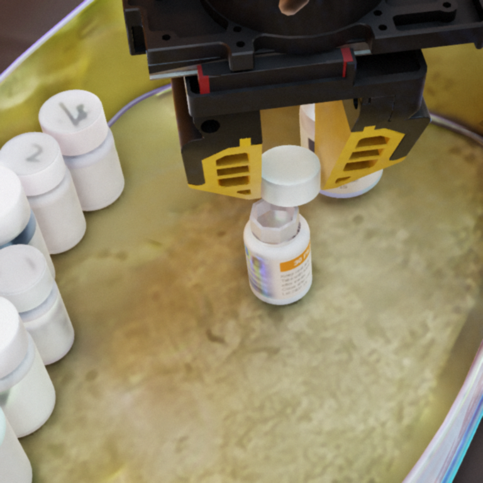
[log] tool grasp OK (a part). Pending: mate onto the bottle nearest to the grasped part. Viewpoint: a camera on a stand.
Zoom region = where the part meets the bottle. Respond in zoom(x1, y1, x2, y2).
zoom(220, 130, 340, 250)
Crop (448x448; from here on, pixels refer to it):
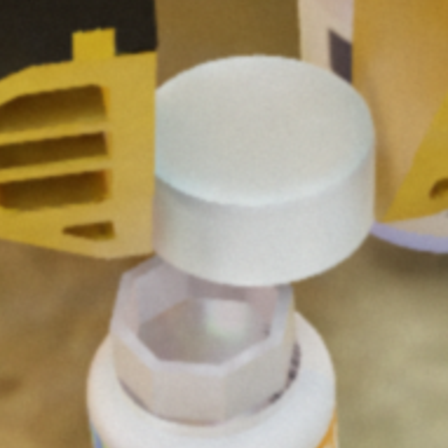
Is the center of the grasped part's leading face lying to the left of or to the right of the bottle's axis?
Right
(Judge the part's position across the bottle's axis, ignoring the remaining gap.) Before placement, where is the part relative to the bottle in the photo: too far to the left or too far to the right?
It's too far to the right.
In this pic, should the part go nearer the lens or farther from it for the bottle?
Nearer
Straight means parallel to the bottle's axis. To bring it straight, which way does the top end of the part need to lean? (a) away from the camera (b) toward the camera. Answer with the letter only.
b
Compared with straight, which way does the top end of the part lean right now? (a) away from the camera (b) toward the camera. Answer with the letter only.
a
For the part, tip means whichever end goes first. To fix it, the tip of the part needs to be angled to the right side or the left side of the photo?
It needs to be angled to the right side.
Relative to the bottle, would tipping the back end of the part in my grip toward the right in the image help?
No
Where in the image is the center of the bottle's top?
(203, 308)
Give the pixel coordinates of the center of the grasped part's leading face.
(255, 211)
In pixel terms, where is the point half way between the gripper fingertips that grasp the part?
(252, 192)
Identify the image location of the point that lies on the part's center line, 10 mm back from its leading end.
(254, 133)
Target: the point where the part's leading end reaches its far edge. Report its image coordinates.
(248, 137)
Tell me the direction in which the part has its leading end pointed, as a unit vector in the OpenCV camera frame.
[0.05, 0.73, 0.68]
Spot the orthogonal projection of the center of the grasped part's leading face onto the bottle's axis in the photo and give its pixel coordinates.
(200, 274)
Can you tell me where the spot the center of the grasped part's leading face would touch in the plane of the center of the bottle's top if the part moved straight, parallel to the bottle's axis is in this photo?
(258, 245)
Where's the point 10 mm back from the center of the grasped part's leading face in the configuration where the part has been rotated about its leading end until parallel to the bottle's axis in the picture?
(250, 142)
